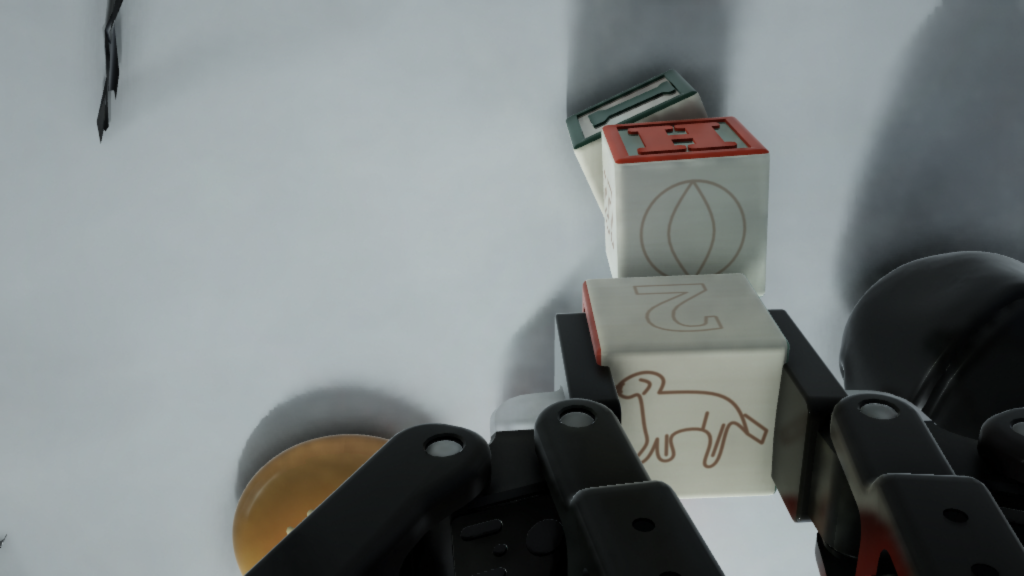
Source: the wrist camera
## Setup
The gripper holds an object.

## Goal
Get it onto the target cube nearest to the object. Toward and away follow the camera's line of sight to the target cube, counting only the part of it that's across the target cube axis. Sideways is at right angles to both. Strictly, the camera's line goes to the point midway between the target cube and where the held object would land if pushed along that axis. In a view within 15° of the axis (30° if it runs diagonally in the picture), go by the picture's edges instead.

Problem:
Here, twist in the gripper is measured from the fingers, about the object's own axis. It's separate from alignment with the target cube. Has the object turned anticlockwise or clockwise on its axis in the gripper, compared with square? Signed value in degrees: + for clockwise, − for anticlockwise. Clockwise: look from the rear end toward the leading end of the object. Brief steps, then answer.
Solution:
Across its leading end, its midline runs from [581, 347] to [740, 341]
Square in the fingers, that would run from [581, 346] to [740, 342]
So it's rolled about 1° anticlockwise
=> -1
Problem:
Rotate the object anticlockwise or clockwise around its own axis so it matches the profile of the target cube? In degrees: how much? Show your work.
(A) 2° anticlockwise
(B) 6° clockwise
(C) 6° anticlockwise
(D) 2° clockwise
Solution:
Across its leading end, its midline runs from [581, 347] to [740, 341]
Matched to the target cube, that would run from [582, 350] to [741, 338]
So it's rolled about 2° clockwise
=> A
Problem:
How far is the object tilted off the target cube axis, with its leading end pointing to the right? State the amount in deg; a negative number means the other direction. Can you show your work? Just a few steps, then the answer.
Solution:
Leading end at [661, 344]
30 mm back along its center line: [691, 424]
If it were straight, that would be at [689, 425]
The difference has a component of 2.9 px to the right
At about 6.11 px/mm, that's 2.9 / 6.11 = 0.5 mm
Its rear end leans asin(0.5 / 30) = 1° that way, so its leading end points to the left
=> -1
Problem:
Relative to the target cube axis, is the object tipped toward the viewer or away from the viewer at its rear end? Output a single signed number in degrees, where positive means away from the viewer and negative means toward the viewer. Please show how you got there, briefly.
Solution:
Leading end at [661, 344]
30 mm back along its center line: [691, 424]
If it were straight, that would be at [689, 425]
The difference has a component of 0.2 px toward the viewer
At about 5.21 px/mm, that's 0.2 / 5.21 = 0.0 mm
Its rear end leans asin(0.0 / 30) = 0° that way
=> 0
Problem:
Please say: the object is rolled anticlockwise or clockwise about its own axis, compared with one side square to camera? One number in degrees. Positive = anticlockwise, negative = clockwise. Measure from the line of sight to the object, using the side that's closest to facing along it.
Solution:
-20
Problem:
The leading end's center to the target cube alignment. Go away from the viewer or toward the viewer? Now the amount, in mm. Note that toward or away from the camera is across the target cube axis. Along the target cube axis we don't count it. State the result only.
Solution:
15.3 mm toward
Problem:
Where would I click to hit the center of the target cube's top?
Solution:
[692, 232]
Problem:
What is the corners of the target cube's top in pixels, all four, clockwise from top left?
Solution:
[614, 161], [772, 149], [766, 299], [618, 309]
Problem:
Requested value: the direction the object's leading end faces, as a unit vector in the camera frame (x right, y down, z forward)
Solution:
[-0.02, -0.38, 0.92]
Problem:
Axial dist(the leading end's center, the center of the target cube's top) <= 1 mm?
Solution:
No
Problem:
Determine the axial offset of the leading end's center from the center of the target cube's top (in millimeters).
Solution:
9.2
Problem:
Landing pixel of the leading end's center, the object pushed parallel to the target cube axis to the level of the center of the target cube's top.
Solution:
[654, 324]
